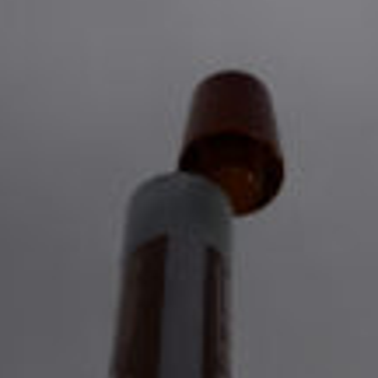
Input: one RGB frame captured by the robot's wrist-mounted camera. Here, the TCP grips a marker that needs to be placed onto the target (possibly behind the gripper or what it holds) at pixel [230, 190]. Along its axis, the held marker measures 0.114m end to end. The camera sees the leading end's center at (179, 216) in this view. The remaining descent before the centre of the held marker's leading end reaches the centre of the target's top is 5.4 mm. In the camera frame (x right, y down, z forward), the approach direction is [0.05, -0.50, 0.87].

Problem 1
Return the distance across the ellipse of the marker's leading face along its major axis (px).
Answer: 108

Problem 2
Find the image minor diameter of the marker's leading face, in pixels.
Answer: 89

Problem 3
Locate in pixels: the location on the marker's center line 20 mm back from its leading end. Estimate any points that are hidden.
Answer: (175, 290)

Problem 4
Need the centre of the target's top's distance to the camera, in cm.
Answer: 23.7 cm

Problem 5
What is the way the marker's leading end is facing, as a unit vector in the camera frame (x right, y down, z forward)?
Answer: [0.06, -0.49, 0.87]

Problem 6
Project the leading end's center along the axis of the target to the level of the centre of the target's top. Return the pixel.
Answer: (180, 198)

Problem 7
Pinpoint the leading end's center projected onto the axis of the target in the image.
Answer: (230, 208)

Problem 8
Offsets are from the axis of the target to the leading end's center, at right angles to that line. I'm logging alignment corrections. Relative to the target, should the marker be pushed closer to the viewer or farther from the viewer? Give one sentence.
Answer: It should be pushed closer to the viewer.

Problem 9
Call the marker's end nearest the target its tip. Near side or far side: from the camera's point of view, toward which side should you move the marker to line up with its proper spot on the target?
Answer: Near side

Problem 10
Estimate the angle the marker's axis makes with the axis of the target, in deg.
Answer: 1
